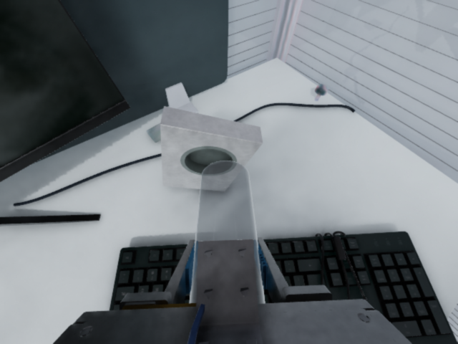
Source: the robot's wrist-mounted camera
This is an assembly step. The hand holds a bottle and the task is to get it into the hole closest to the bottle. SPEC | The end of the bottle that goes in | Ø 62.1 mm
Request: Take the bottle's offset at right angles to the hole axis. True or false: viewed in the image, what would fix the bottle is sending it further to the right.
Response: False
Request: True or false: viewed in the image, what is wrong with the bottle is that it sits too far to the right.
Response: True
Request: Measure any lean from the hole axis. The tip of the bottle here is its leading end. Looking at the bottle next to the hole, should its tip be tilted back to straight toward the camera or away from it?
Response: Its tip should be tilted back toward the camera.
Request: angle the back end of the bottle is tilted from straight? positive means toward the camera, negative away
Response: +9°
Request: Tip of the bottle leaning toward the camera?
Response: No
